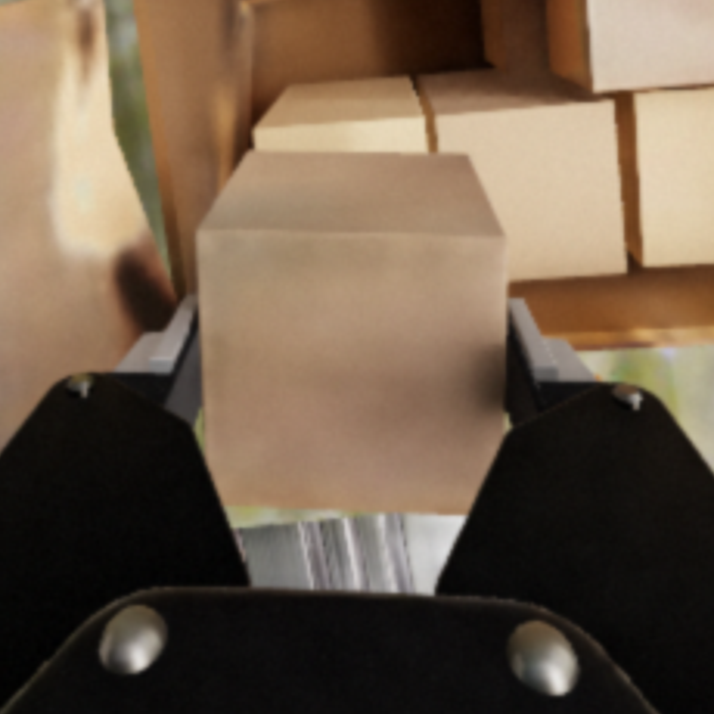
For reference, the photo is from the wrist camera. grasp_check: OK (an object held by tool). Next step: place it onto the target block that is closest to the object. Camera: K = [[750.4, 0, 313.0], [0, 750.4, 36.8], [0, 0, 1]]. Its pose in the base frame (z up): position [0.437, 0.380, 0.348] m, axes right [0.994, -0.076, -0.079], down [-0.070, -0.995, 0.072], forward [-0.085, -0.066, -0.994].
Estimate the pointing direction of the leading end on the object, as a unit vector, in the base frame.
[-0.01, 0.07, -1.00]
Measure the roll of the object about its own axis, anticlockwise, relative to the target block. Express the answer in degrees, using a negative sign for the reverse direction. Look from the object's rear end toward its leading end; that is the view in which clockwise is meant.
-4.4
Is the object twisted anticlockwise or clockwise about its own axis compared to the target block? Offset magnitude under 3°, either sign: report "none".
clockwise
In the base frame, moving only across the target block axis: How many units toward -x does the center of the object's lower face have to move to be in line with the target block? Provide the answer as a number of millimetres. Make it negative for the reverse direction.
5.5
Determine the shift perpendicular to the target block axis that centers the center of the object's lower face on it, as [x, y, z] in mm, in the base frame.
[-5.5, -1.4, 0.0]
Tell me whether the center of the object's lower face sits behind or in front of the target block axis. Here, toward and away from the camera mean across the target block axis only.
in front
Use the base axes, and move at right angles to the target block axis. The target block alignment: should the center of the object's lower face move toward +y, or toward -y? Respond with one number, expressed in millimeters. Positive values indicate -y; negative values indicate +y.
1.4
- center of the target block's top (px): (344, 208)
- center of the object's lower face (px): (358, 254)
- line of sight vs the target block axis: 17.1°
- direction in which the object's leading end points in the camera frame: [0.06, -0.14, 0.99]
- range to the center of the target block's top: 25.1 cm
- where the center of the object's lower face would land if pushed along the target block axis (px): (361, 203)
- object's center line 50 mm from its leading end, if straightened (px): (353, 345)
